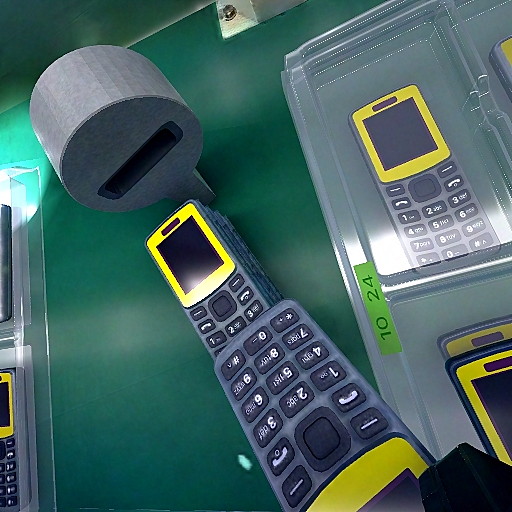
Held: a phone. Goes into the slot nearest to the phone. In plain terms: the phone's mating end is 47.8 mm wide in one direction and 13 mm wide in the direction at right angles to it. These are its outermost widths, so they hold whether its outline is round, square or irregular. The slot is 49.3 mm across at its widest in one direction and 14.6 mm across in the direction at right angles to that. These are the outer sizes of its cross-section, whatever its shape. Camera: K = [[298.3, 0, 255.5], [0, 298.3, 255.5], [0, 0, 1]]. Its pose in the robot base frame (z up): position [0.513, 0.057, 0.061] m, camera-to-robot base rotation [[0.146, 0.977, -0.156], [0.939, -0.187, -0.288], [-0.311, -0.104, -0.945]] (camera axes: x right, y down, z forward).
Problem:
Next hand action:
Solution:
Tilt the phone's rear end 25° away from the viewer, pivoting on its leading end. Roll it 9° anticlockwise, as seen from its rear end. Then push it straight in.

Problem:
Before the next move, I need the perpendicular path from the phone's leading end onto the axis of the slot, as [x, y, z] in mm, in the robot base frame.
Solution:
[0.2, -0.3, 0.3]

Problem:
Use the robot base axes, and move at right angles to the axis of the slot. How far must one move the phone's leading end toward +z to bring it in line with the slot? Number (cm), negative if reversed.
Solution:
+0.03

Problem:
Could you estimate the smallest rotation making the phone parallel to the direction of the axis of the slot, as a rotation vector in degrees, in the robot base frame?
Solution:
[-11, 21, -8]

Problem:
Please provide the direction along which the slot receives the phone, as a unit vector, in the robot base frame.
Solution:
[-0.88, -0.47, 0.00]
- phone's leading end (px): (251, 327)
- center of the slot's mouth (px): (141, 163)
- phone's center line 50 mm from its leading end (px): (320, 430)
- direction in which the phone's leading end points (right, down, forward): [-0.50, -0.57, 0.65]
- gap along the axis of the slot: 10.99 cm
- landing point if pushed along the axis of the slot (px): (142, 163)
